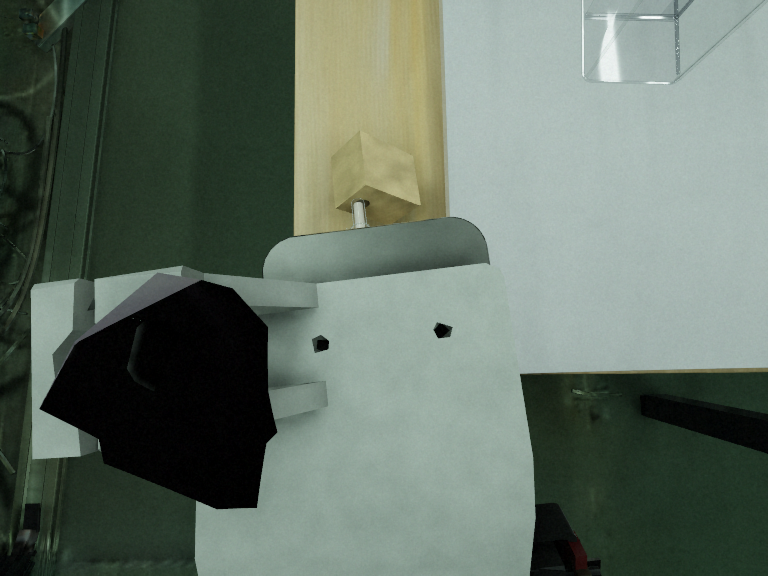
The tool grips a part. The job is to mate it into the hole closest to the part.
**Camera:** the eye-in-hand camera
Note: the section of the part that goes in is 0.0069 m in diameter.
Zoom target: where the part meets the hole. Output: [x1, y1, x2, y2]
[310, 160, 410, 260]
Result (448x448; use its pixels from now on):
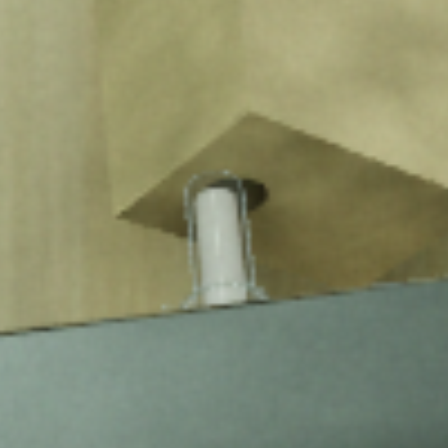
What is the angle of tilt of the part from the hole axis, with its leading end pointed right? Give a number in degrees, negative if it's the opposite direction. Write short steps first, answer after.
Leading end at [213, 184]
10 mm back along its center line: [221, 257]
If it were straight, that would be at [221, 260]
The difference has a component of 0.1 px right
At about 8.83 px/mm, that's 0.1 / 8.83 = 0.0 mm
Its rear end leans asin(0.0 / 10) = 0° that way
Answer: 0
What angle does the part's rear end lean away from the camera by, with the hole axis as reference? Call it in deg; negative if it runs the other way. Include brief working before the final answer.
If it were straight, the part would be seen about 59° from end-on
It's seen about 54° from end-on
Its rear end leans 59 - 54 = 5° closer to the camera, so its leading end points farther from the camera
Answer: -5
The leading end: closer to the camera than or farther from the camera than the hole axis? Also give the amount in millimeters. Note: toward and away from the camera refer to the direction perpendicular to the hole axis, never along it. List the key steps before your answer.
Leading end at [213, 184], hole at [233, 196]
Gap along the axis ≈ 0.3 mm
Pushed straight in, it lands at [213, 182]
Its miss has a component of 15.9 px closer to the camera
Scale that way ≈ 4.56 px/mm
Offset = 15.9 / 4.56 = 3.5 mm
Answer: closer, 3.5 mm
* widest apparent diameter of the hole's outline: 70 px
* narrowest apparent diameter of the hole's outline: 37 px
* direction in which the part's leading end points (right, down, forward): [-0.11, -0.90, 0.41]
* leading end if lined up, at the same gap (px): [233, 198]
